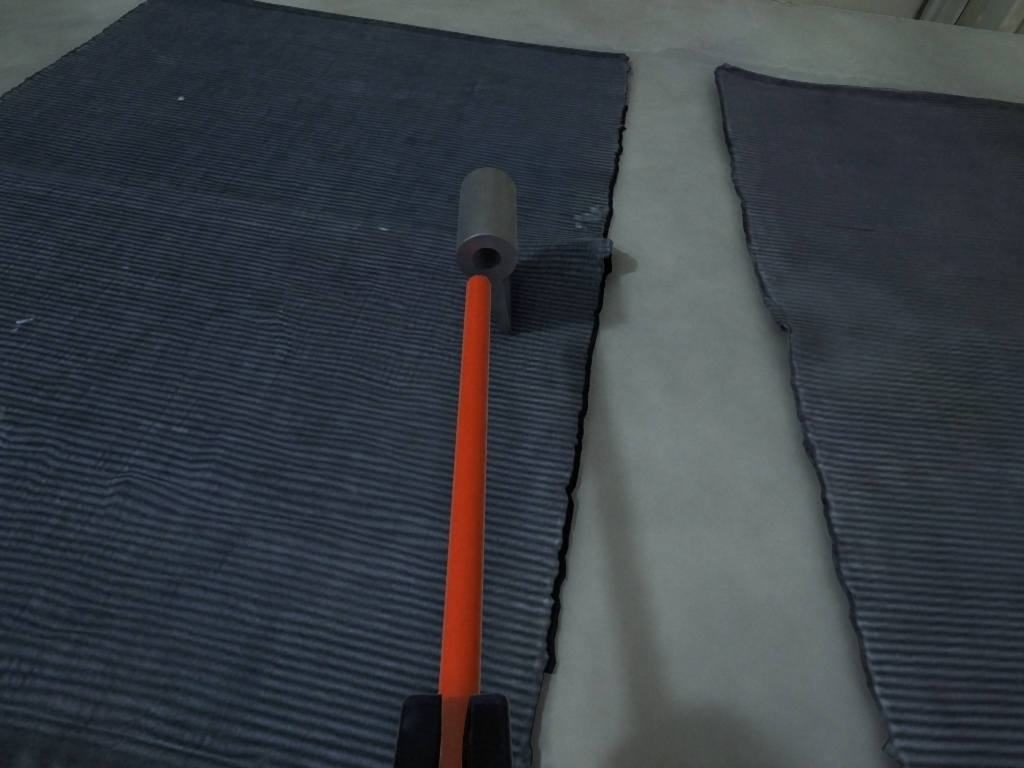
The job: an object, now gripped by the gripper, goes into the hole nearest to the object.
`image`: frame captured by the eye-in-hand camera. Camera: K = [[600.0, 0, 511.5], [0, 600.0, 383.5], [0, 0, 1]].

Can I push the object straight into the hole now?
Not yet. Tilt the object's rear end 3 deg further from the camera, pivoting on its leading end. Shift the object 2.4 mm to the right and 1.0 mm nearer to the camera. Then slide it straight in.

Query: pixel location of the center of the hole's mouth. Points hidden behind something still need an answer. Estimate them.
[486, 259]

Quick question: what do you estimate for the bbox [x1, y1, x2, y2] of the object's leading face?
[466, 274, 491, 293]

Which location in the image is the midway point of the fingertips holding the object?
[456, 729]

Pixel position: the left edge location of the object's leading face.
[466, 283]

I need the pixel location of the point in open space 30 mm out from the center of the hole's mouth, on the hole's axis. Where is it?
[485, 322]

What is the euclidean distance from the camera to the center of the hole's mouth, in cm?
21.3 cm

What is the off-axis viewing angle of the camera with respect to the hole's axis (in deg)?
40

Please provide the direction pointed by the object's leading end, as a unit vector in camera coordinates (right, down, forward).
[-0.01, -0.75, 0.66]

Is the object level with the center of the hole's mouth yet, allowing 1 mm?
no

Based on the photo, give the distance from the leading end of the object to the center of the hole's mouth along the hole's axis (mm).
11.6

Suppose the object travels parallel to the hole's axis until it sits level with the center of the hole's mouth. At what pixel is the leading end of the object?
[479, 261]

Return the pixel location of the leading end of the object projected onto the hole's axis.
[486, 282]

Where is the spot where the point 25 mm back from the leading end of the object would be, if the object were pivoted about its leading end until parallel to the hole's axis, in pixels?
[477, 339]
